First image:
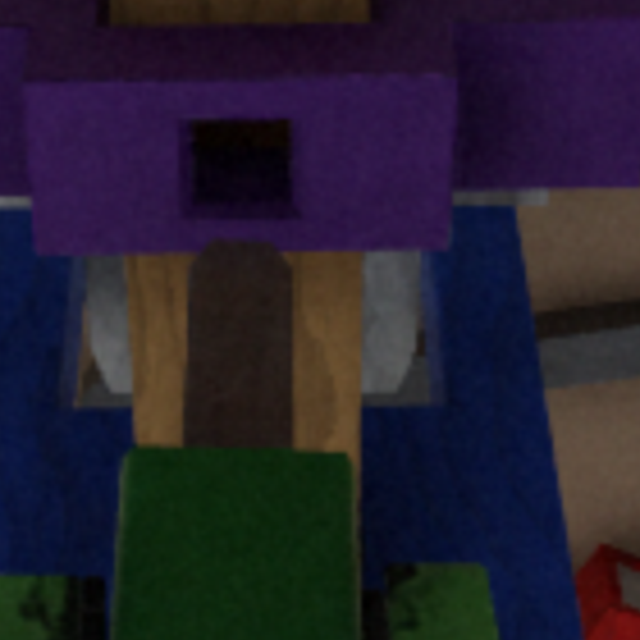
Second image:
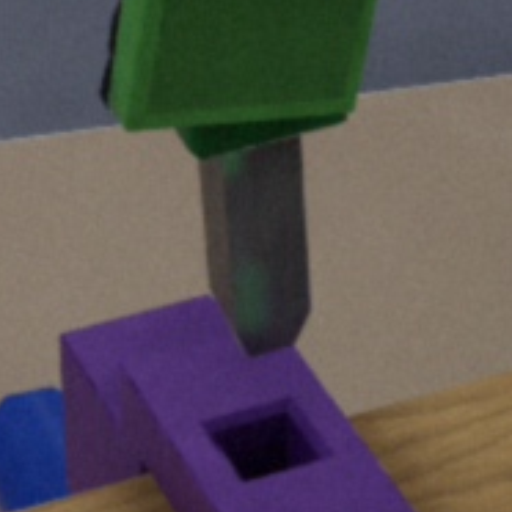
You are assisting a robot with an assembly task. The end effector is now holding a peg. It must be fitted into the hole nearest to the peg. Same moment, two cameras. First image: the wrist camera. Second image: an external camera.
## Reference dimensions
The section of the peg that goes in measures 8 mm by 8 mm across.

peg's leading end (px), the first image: (240, 262)
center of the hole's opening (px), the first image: (241, 168)
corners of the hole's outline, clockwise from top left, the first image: (183, 122), (296, 121), (296, 212), (187, 214)
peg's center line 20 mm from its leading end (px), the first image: (237, 436)
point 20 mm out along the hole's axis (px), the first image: (240, 314)
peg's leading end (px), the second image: (262, 338)
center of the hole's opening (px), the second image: (266, 439)
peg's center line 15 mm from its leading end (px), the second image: (254, 216)
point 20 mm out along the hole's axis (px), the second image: (264, 281)
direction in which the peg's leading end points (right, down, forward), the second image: [0.04, 0.82, 0.58]
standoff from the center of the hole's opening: 13 mm
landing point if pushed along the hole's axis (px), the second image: (263, 439)
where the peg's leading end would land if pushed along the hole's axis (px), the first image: (240, 170)
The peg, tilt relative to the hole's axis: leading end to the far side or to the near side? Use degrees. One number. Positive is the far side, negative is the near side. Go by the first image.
-2.8
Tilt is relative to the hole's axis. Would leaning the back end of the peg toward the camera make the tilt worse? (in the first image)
No
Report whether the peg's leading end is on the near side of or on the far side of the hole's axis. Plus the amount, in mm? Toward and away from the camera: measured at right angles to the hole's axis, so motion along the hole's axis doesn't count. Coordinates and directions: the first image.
0 mm
